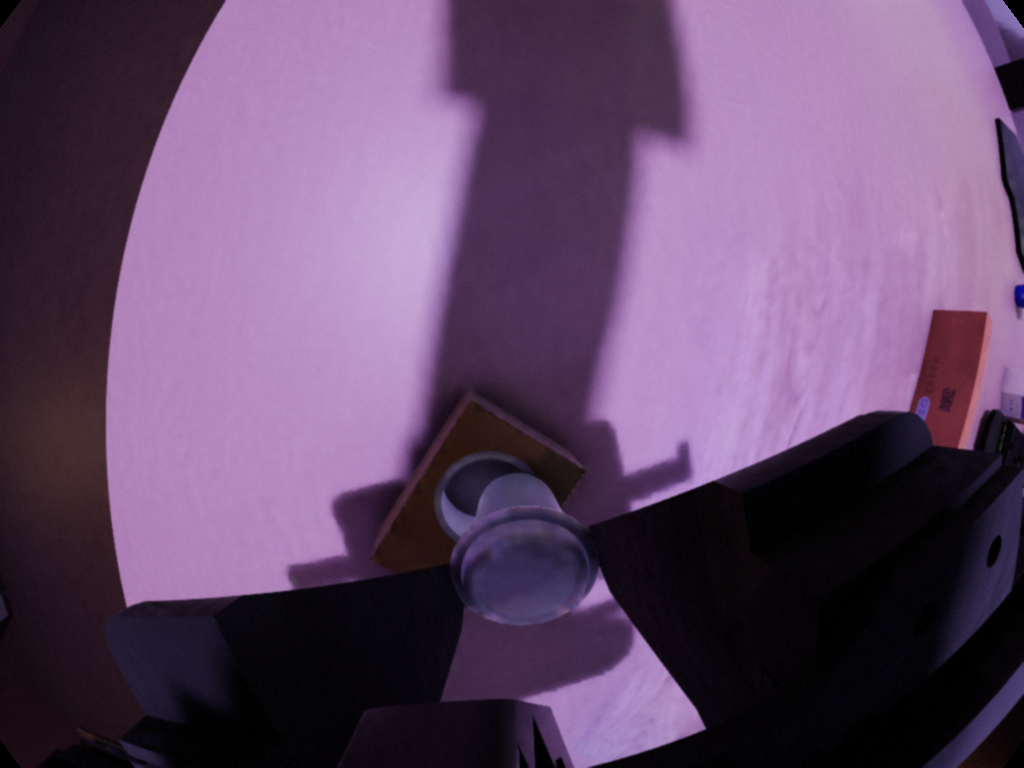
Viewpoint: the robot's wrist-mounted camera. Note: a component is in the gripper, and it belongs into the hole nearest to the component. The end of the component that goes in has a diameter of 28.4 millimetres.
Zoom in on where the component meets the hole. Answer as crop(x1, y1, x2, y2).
crop(390, 350, 650, 610)
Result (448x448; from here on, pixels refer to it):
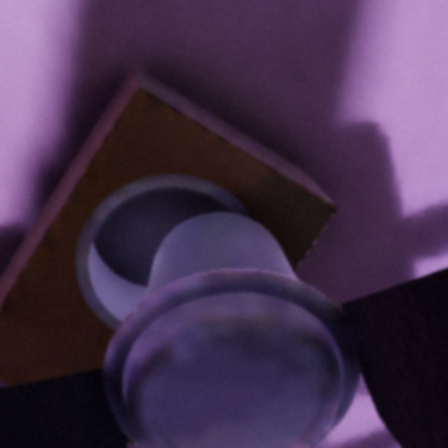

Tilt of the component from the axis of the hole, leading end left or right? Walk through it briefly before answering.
Leading end at [218, 267]
30 mm back along its center line: [230, 357]
If it were straight, that would be at [246, 343]
The difference has a component of 20.0 px left
At about 6.48 px/mm, that's 20.0 / 6.48 = 3.1 mm
Its tail end leans asin(3.1 / 30) = 6° that way, so its leading end points right
=> right

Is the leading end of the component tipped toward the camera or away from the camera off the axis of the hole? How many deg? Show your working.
If it were straight, the component would be seen about 25° from end-on
It's seen about 29° from end-on
Its tail end leans 29 - 25 = 4° away from the camera, so its leading end points toward the camera
=> toward, 4 degrees

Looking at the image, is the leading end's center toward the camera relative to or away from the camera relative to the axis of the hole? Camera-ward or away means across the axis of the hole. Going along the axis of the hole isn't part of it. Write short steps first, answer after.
Leading end at [218, 267], hole at [170, 263]
Gap along the axis ≈ 1.5 mm
Pushed straight in, it lands at [217, 264]
Its miss has a component of 13.2 px away from the camera
Scale that way ≈ 4.7 px/mm
Offset = 13.2 / 4.7 = 2.8 mm
=> away
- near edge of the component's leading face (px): [202, 211]
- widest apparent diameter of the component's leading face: 128 px
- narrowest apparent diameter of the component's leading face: 110 px
